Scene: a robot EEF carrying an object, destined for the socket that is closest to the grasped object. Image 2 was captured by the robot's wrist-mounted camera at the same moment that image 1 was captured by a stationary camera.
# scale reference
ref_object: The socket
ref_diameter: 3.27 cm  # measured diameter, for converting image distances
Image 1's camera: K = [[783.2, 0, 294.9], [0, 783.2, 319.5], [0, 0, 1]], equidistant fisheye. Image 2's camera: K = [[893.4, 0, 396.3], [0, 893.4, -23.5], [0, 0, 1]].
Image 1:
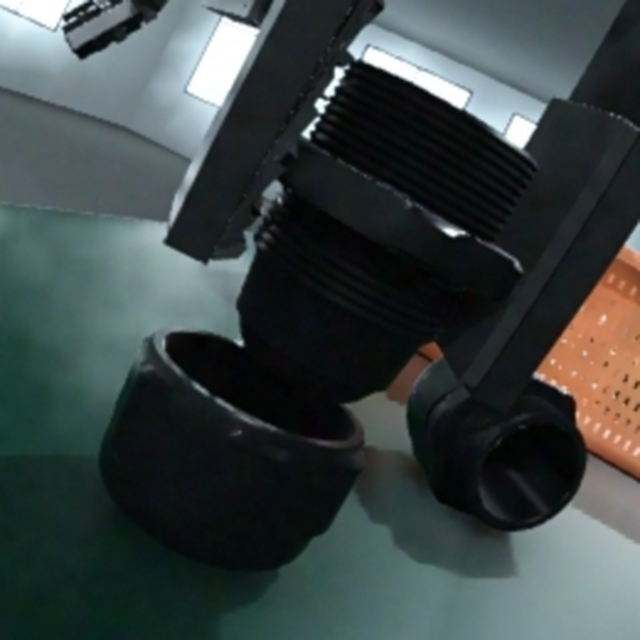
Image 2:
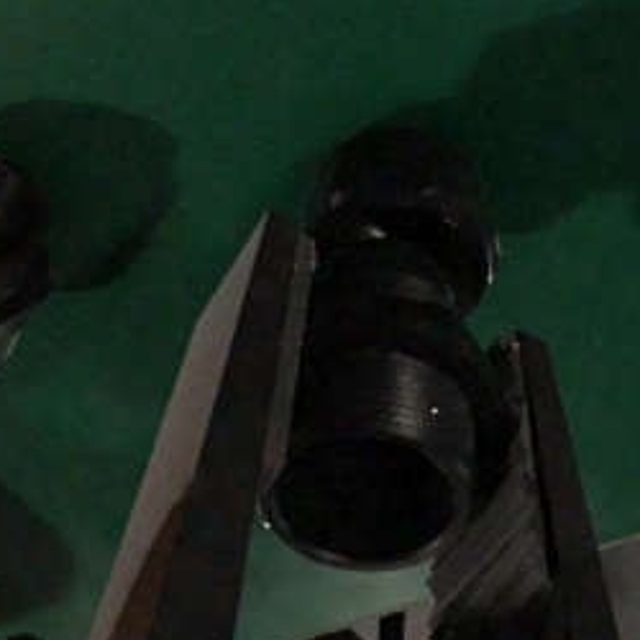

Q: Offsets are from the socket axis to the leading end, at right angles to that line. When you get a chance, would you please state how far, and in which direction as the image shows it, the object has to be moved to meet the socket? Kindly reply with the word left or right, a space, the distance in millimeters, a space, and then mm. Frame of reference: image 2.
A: right 2.9 mm
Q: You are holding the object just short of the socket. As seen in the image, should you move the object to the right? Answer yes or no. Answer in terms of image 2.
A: Yes
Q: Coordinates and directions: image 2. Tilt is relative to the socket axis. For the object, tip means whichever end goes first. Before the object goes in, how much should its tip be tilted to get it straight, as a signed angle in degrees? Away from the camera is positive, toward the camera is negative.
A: -3.5°
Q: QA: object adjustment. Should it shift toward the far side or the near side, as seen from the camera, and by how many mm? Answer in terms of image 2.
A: Far side, 3.2 mm
